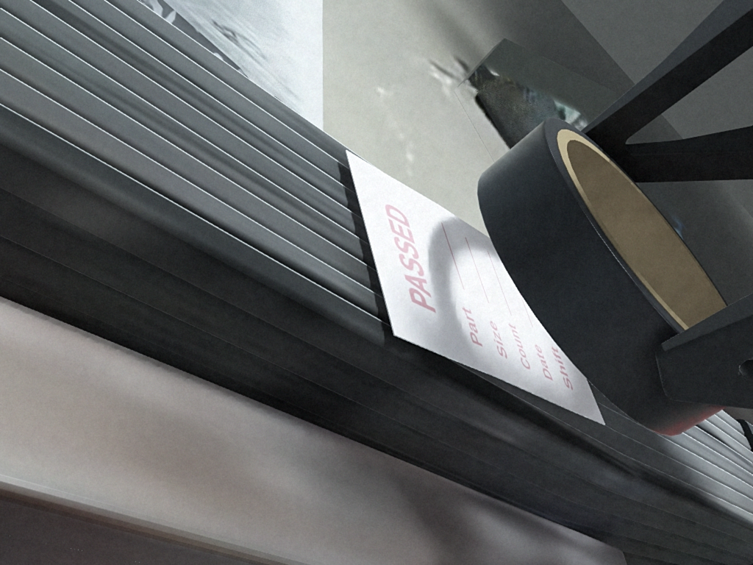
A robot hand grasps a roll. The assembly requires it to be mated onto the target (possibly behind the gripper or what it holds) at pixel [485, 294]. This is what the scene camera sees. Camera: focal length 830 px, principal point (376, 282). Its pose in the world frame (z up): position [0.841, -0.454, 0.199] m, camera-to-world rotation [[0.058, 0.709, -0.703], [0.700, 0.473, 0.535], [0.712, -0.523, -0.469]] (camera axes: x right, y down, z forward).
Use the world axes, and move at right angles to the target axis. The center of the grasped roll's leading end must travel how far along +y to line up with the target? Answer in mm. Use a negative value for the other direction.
-17.6

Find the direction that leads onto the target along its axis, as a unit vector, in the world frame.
[0.00, 0.00, -1.00]

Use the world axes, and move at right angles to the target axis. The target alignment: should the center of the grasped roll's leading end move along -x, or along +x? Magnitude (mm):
-x, 2.5 mm

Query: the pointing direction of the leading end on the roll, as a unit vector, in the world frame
[0.05, 0.03, -1.00]

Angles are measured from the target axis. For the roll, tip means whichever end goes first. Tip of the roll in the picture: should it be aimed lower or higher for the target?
higher

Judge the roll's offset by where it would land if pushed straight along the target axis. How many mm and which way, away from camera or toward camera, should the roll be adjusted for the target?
10.6 mm toward the camera.

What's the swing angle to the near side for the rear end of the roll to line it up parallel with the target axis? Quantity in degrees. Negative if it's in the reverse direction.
1.0

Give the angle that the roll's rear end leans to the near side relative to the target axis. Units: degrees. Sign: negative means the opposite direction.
-1.0

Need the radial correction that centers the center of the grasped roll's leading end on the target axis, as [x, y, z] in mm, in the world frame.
[-2.5, -17.6, 0.0]
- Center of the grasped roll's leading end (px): (583, 295)
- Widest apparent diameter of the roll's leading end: 326 px
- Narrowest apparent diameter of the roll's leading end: 91 px
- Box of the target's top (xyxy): [347, 146, 607, 424]
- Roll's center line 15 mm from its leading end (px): (630, 262)
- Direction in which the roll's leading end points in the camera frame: [-0.69, 0.57, 0.45]
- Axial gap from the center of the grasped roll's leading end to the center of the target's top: 18.7 mm
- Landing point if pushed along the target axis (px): (527, 330)
